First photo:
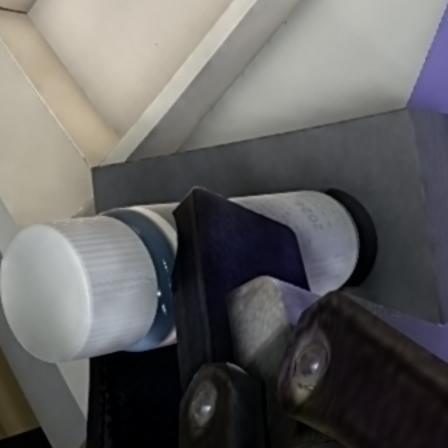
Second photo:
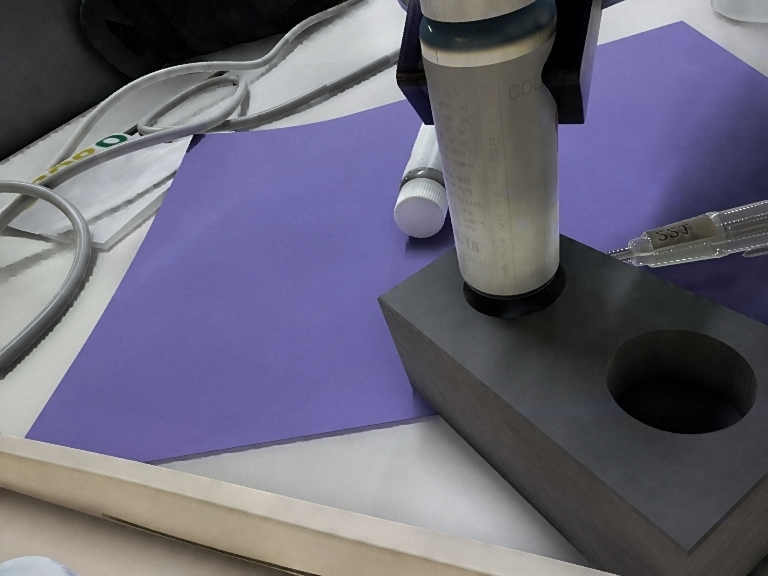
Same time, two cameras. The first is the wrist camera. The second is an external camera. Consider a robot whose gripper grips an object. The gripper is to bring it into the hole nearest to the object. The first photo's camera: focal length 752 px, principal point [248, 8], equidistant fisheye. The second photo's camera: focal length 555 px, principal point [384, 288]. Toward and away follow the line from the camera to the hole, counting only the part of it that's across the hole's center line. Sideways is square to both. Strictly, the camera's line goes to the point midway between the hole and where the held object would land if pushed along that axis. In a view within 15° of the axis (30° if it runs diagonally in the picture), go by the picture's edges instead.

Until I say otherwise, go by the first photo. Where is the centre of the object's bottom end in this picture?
[315, 242]
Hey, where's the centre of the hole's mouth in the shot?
[324, 242]
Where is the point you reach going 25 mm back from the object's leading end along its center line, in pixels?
[251, 256]
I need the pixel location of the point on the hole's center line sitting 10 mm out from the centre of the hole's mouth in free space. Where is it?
[306, 247]
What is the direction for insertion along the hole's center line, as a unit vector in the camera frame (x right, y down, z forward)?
[0.48, 0.18, 0.86]
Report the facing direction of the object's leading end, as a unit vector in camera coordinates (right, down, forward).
[0.57, 0.15, 0.80]
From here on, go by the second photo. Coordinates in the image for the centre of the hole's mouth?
[513, 282]
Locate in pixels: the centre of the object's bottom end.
[509, 268]
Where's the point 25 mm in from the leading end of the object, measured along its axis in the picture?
[501, 185]
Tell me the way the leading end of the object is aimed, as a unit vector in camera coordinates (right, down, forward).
[0.22, 0.70, 0.68]
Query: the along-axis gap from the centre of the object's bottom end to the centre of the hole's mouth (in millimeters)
5
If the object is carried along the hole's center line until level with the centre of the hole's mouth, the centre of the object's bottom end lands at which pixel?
[511, 283]
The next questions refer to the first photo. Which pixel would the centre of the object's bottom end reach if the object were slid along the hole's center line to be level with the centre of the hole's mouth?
[323, 240]
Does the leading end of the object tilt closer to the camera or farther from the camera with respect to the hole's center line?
closer
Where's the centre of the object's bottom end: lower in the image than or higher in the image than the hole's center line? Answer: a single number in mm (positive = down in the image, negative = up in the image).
-1
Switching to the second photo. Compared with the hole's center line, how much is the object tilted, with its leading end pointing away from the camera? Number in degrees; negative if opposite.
5
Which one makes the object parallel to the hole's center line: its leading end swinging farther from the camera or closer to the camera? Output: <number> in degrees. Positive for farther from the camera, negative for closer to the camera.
-5
